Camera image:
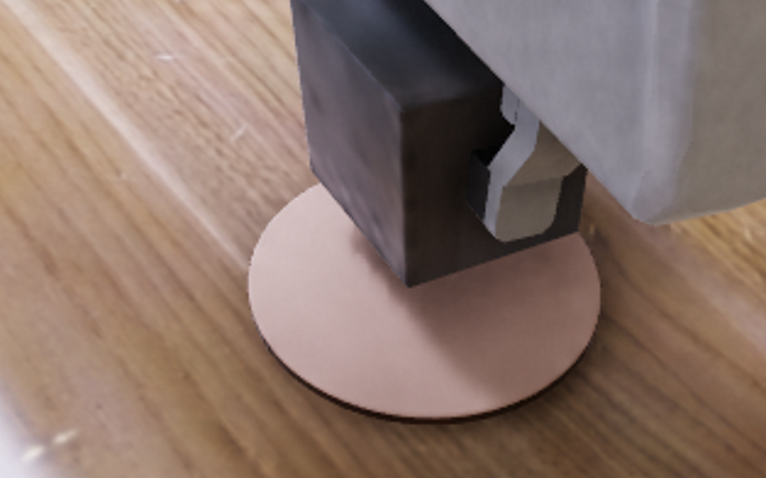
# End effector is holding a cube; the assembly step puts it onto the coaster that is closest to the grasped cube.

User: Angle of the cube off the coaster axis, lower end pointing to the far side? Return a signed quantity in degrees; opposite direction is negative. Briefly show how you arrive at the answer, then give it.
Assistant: Lower end at (447, 202)
50 mm back along its center line: (449, 37)
If it were straight, that would be at (441, 45)
The difference has a component of 10.2 px to the far side
At about 2.63 px/mm, that's 10.2 / 2.63 = 3.9 mm
Its top leans asin(3.9 / 50) = 4° that way, so its lower end points to the near side
Answer: -4
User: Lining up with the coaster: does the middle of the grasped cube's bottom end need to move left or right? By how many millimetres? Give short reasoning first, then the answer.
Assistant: Lower end at (447, 202), coaster at (432, 277)
Gap along the axis ≈ 16.1 mm
Pushed straight on, it lands at (449, 243)
Its miss has a component of 18.5 px right
Scale that way ≈ 3.53 px/mm
Offset = 18.5 / 3.53 = 5.2 mm
Answer: 5.2 mm left
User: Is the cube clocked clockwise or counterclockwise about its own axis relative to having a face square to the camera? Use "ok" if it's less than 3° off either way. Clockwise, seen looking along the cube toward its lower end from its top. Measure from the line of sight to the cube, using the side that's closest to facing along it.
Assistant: counterclockwise
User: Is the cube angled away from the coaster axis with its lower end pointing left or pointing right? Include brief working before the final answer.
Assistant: Lower end at (447, 202)
50 mm back along its center line: (449, 37)
If it were straight, that would be at (441, 45)
The difference has a component of 7.8 px right
At about 4.29 px/mm, that's 7.8 / 4.29 = 1.8 mm
Its top leans asin(1.8 / 50) = 2° that way, so its lower end points left
Answer: left
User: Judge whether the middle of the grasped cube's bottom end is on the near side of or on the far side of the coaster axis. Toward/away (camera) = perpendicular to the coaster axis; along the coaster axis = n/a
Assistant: far side
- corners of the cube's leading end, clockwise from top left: (309, 171), (481, 128), (580, 233), (407, 291)
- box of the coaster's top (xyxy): [247, 160, 601, 416]
